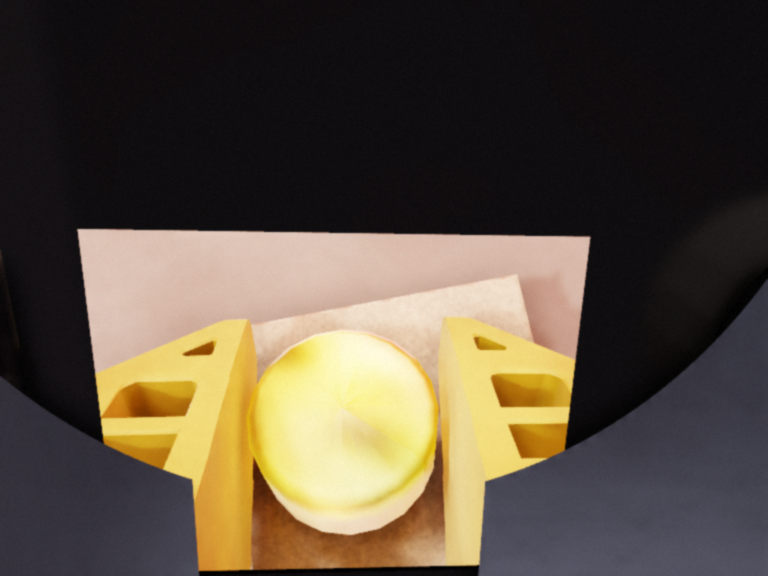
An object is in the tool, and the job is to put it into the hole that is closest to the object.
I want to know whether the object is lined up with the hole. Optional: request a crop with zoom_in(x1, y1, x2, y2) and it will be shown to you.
zoom_in(190, 256, 510, 576)
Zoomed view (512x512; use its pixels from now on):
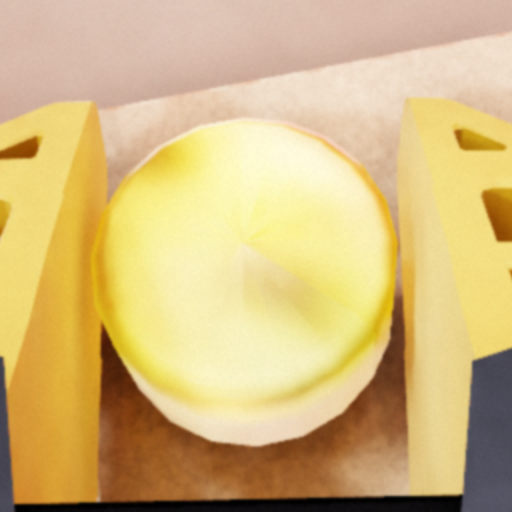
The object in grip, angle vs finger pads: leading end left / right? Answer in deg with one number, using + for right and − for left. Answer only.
3.9
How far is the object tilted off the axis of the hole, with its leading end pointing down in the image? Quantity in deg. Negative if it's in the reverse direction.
20.7
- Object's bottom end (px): (255, 303)
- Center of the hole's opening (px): (260, 300)
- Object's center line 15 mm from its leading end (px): (244, 250)
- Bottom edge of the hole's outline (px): (259, 441)
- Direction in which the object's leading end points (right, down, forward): [0.03, 0.56, 0.83]
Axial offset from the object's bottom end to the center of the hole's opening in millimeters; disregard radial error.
Hard to tell from nearly end-on: probably 5 to 19 mm. A side view would help.
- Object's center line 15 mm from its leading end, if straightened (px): (242, 305)
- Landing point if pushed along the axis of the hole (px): (260, 302)
